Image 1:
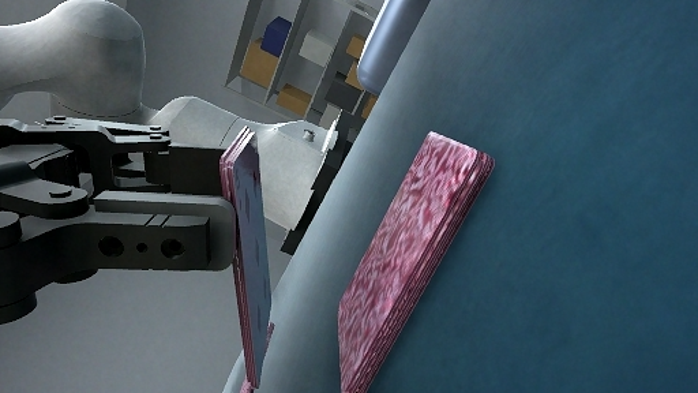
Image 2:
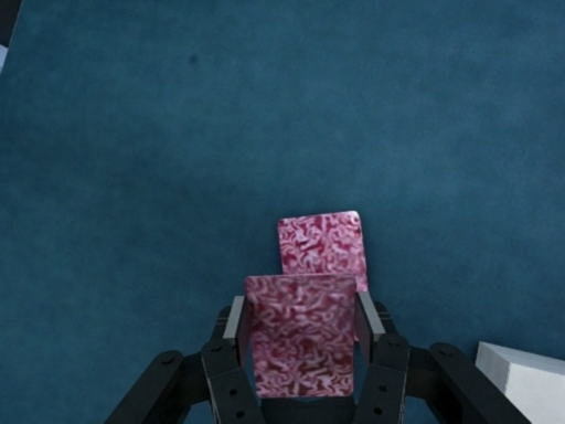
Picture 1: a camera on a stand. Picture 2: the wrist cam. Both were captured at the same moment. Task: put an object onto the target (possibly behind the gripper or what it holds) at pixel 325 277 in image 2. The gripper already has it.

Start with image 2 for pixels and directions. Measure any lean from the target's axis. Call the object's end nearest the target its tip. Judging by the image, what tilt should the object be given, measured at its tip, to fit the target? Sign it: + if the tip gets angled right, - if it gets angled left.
6°

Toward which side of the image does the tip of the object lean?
Left

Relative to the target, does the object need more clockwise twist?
No.

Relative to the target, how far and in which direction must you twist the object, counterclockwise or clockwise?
Twist it 4° counterclockwise.

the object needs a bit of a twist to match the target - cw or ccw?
ccw

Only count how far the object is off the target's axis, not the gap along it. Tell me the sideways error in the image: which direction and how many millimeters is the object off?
Left, 12.4 mm

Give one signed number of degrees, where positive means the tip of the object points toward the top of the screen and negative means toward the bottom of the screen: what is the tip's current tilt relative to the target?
26

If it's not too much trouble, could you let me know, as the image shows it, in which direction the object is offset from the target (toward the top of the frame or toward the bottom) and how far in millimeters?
Toward the bottom of the frame, 29.1 mm

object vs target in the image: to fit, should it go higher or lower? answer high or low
high
